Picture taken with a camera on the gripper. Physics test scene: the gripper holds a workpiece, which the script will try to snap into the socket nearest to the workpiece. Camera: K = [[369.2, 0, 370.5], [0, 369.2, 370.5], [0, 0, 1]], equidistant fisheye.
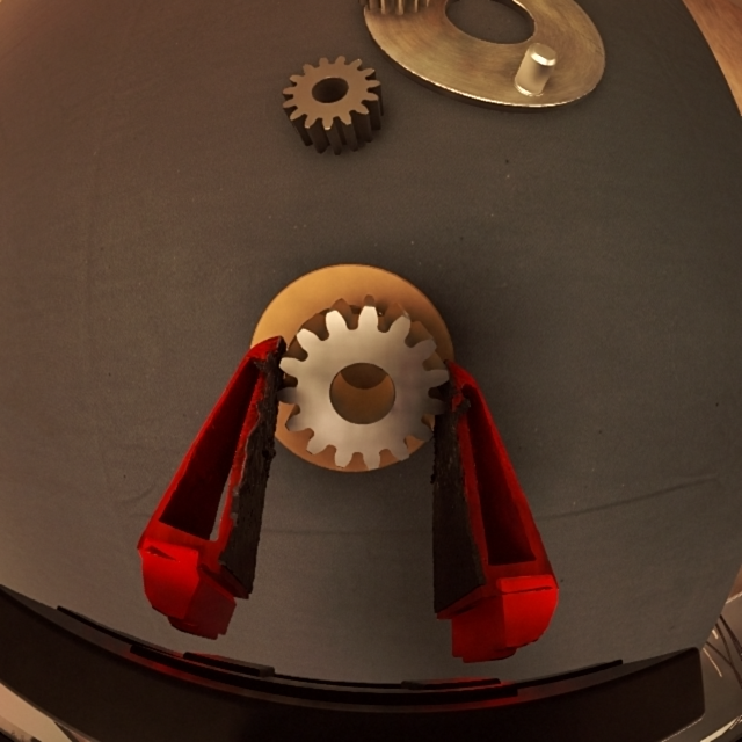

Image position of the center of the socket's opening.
(347, 371)
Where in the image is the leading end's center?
(364, 365)
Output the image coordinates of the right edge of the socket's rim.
(414, 371)
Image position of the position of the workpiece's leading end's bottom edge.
(364, 428)
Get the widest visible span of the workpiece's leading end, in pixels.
139 px
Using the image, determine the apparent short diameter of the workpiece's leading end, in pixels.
132 px
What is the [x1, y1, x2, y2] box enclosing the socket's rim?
[284, 305, 413, 434]
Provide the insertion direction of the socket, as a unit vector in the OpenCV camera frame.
[0.08, -0.10, 0.99]
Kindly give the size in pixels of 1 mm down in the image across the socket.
3.0
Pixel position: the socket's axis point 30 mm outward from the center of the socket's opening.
(331, 383)
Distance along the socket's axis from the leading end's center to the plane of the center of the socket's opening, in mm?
Unclear from nearly end-on: about 5 to 18 mm. A side view would settle it.
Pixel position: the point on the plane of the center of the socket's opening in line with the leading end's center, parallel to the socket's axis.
(366, 362)
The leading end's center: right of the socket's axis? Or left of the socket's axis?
Right
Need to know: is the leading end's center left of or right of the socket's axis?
Right
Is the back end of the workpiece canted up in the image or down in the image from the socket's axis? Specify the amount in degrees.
Down, 10.9 deg
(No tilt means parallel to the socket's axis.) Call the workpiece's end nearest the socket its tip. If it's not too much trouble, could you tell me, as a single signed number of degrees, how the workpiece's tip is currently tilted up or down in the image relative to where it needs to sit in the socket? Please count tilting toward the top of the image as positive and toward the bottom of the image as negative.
+10.9°
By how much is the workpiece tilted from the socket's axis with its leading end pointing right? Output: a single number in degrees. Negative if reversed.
-4.6
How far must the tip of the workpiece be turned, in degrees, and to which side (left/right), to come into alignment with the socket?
4.6 degrees, right
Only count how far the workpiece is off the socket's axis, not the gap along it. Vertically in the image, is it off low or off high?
High
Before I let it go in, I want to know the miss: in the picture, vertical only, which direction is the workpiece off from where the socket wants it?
Up
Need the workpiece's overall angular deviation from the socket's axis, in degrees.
11.8 deg
